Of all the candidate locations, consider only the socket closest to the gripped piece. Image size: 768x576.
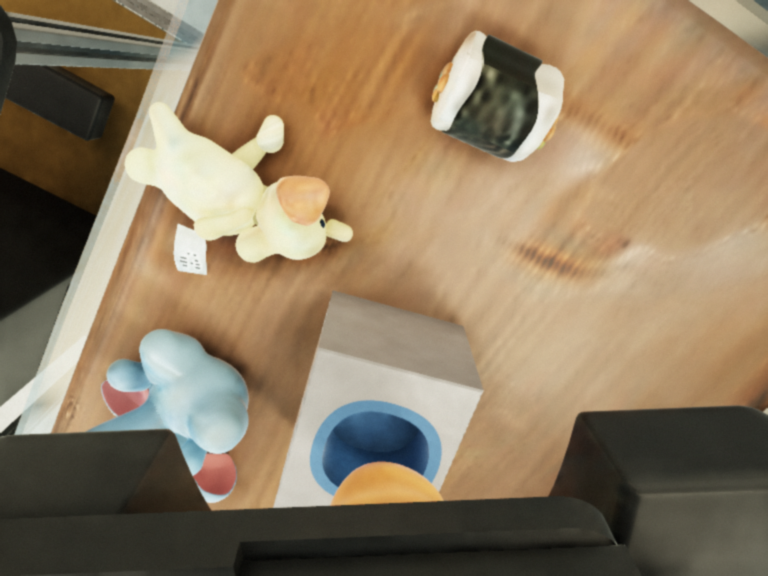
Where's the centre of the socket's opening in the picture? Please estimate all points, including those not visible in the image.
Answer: (375, 457)

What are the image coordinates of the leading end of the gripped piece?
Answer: (385, 514)

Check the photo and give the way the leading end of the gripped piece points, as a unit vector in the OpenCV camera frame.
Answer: [0.00, -0.16, 0.99]

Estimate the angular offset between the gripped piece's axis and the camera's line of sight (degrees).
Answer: 33

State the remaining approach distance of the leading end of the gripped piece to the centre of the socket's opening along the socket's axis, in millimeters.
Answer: 27.0 mm

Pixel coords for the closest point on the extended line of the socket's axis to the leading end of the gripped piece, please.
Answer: (373, 515)

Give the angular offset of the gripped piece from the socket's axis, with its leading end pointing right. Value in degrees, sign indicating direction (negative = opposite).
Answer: 0

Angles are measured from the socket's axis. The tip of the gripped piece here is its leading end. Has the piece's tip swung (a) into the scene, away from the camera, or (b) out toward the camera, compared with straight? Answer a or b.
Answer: a

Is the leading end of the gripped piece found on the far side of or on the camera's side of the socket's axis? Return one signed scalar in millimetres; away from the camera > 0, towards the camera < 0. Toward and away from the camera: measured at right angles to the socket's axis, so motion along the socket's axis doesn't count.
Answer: -0.3
